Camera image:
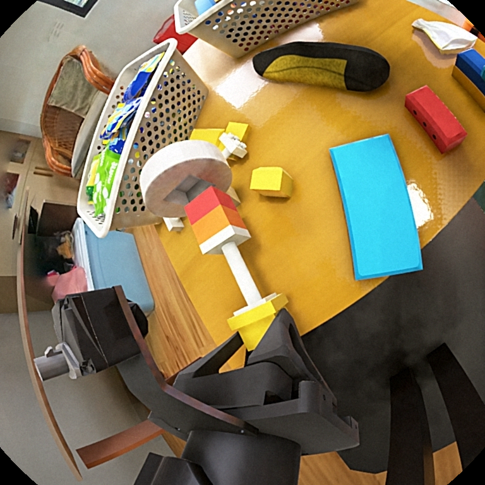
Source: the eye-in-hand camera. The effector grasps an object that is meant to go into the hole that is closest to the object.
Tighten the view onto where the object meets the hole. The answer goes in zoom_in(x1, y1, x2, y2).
zoom_in(100, 110, 320, 330)
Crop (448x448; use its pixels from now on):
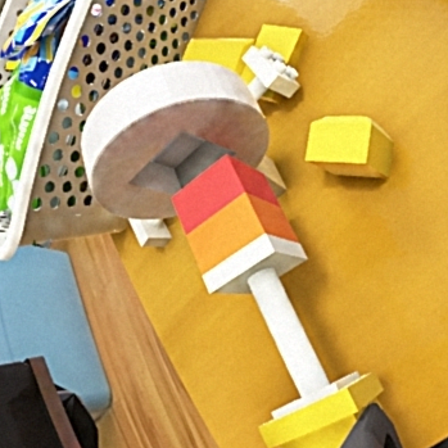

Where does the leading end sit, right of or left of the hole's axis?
right

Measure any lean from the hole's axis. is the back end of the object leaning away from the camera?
yes

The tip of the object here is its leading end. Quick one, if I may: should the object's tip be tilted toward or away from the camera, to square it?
Away

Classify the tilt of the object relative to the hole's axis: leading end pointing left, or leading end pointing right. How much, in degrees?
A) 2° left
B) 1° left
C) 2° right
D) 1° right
A

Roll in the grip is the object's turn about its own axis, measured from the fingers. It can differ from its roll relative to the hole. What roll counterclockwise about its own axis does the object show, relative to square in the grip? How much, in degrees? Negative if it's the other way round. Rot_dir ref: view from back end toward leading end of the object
-3

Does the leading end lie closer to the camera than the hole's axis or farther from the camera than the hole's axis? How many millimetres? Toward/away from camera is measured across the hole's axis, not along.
farther, 2.3 mm

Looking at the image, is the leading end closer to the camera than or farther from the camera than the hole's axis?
farther

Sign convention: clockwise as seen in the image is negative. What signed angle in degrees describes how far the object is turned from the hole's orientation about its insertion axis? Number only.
-5

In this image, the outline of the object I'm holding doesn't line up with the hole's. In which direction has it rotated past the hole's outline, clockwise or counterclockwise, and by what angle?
Clockwise, 5°.

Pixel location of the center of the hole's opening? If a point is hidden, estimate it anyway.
(183, 167)

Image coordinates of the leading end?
(219, 185)

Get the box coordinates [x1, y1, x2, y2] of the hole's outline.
[127, 129, 236, 197]

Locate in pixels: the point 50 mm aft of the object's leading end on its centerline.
(264, 283)

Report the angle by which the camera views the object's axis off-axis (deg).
61°

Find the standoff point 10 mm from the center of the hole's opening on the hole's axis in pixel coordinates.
(189, 184)

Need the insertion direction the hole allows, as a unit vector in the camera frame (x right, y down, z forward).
[-0.40, -0.87, 0.29]

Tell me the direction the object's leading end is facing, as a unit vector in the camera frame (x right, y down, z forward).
[-0.43, -0.87, 0.26]

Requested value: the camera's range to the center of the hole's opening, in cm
20.6 cm

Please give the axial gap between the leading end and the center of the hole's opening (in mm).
14.8 mm

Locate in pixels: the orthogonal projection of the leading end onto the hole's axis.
(192, 193)

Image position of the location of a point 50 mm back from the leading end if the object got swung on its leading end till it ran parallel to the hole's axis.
(261, 284)
